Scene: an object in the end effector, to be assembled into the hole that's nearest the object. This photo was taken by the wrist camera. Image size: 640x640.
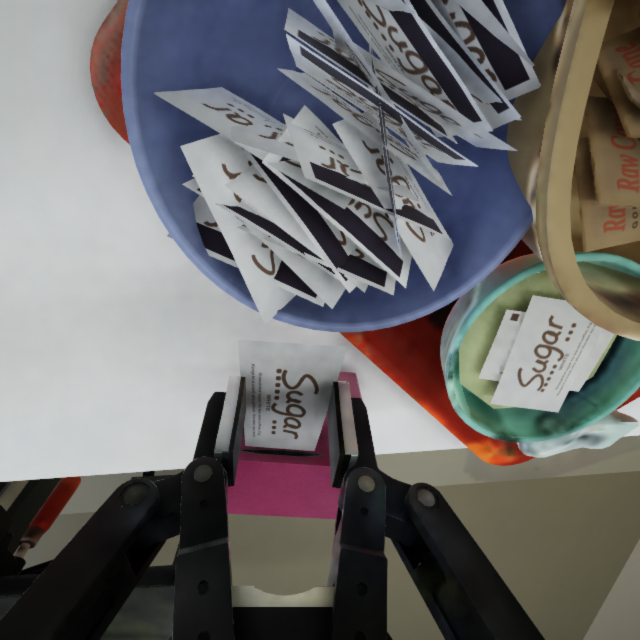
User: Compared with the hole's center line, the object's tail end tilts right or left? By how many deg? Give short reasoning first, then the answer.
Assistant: Leading end at (280, 448)
50 mm back along its center line: (290, 370)
If it were straight, that would be at (290, 360)
The difference has a component of 1.5 px right
At about 2.43 px/mm, that's 1.5 / 2.43 = 0.6 mm
Its tail end leans asin(0.6 / 50) = 1° that way, so its leading end points left
So: 1 deg right
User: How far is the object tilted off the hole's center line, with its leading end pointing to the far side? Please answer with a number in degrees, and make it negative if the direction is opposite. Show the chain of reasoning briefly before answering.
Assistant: If it were straight, the object would be seen about 44° from end-on
It's seen about 36° from end-on
Its tail end leans 44 - 36 = 8° to the near side, so its leading end points to the far side
So: 8
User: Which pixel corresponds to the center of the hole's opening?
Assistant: (280, 452)
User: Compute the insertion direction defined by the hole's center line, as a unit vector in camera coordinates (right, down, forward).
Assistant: [-0.13, 0.90, 0.42]
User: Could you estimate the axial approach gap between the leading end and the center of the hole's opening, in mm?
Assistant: 2.4
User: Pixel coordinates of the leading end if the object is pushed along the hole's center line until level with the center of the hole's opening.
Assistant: (279, 452)
